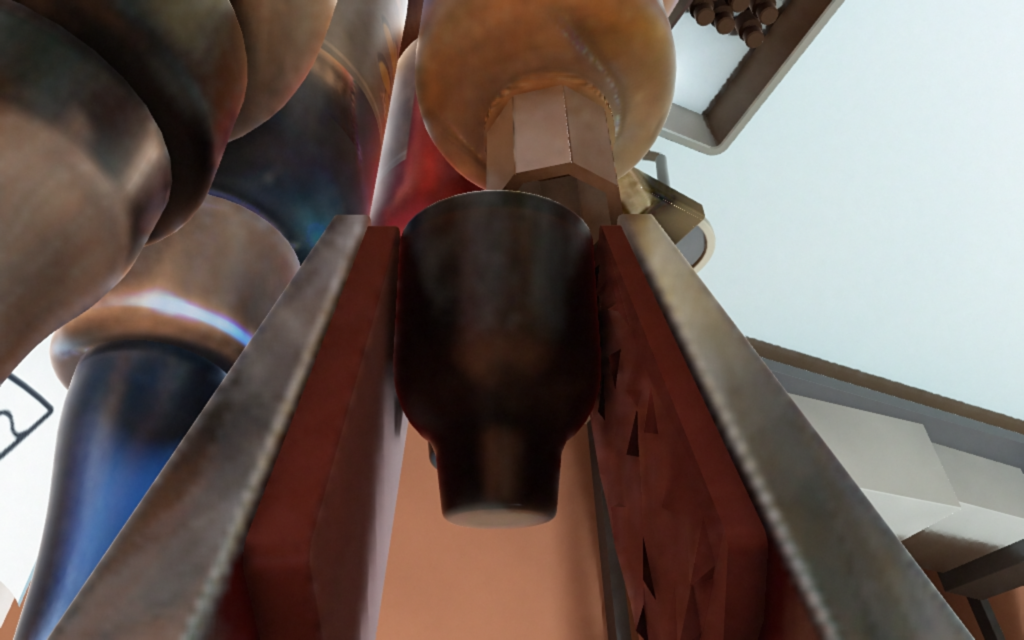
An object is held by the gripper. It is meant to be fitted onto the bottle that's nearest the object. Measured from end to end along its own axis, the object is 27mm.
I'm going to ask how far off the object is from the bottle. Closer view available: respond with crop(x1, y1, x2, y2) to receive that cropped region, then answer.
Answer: crop(170, 40, 770, 640)
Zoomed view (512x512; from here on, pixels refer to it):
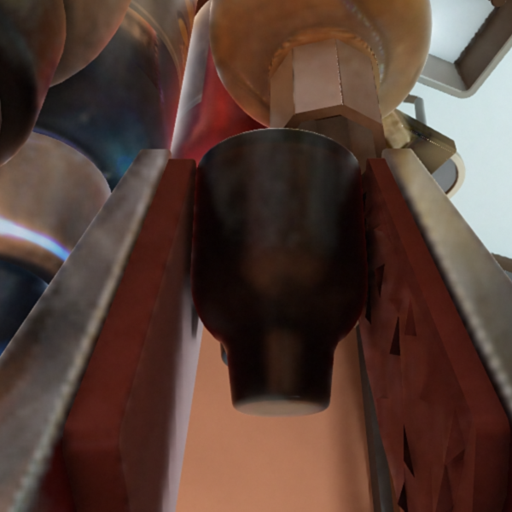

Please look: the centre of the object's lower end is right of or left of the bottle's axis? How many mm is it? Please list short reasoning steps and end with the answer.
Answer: Leading end at (278, 176), bottle at (329, 153)
Gap along the axis ≈ 4.7 mm
Pushed straight on, it lands at (278, 150)
Its miss has a component of 50.5 px left
Scale that way ≈ 8.07 px/mm
Offset = 50.5 / 8.07 = 6.3 mm
So: 6.3 mm left

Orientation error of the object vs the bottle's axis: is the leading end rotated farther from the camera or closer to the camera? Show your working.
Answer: If it were straight, the object would be seen about 43° from end-on
It's seen about 57° from end-on
Its back end leans 57 - 43 = 14° farther from the camera, so its leading end points closer to the camera
So: Closer

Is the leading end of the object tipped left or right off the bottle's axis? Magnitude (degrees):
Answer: 1° right

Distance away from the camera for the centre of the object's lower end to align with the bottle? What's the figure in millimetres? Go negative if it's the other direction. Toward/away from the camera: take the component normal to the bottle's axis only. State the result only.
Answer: 0.9

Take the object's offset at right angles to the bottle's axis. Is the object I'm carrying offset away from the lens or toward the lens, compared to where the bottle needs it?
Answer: It's offset toward the lens.

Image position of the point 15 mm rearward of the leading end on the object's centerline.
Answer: (279, 294)

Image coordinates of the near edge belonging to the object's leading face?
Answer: (272, 125)

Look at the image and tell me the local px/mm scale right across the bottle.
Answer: 8.1

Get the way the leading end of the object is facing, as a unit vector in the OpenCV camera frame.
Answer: [-0.01, -0.89, 0.45]

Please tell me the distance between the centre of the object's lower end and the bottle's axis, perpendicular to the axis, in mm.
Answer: 6.3
